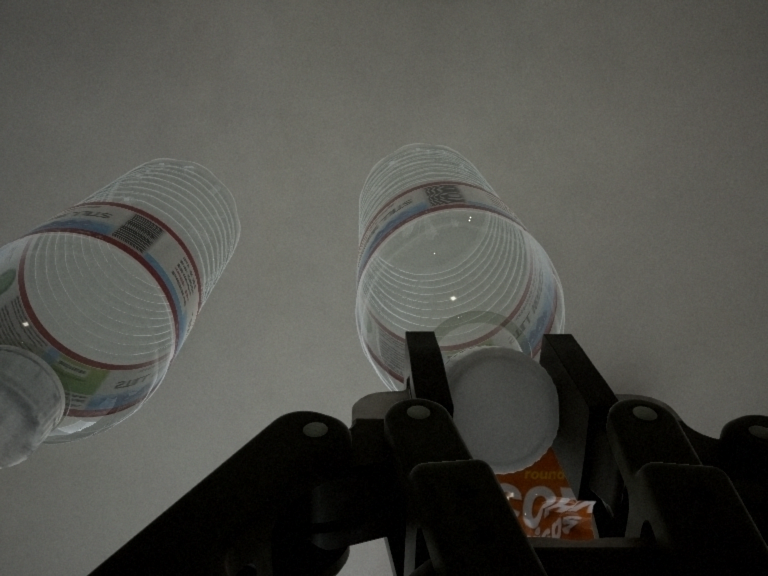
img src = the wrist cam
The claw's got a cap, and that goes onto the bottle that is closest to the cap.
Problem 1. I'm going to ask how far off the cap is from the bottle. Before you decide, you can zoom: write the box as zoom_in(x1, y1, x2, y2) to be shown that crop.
zoom_in(360, 260, 590, 490)
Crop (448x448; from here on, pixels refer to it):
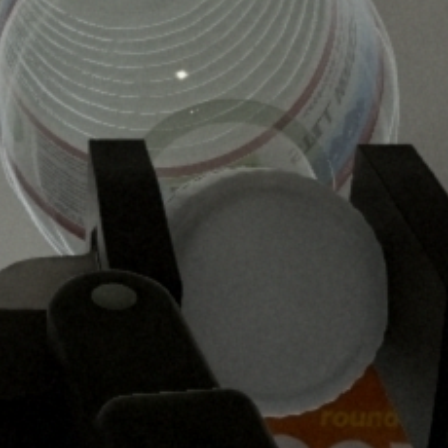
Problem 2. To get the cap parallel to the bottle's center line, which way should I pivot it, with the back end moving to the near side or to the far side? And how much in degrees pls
far side, 23 degrees
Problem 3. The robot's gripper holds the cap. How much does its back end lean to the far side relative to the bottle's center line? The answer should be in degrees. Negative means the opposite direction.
-23
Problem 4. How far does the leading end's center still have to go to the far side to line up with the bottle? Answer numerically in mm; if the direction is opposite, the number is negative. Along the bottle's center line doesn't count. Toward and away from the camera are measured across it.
-0.2
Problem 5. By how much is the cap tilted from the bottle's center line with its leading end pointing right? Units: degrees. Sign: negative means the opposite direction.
-8
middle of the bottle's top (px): (227, 203)
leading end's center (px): (248, 282)
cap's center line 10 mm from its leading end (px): (263, 289)
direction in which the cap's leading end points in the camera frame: [-0.03, 0.08, 1.00]
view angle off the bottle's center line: 28 degrees
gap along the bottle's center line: 20.7 mm
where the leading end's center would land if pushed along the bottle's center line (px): (223, 205)
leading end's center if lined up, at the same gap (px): (252, 279)
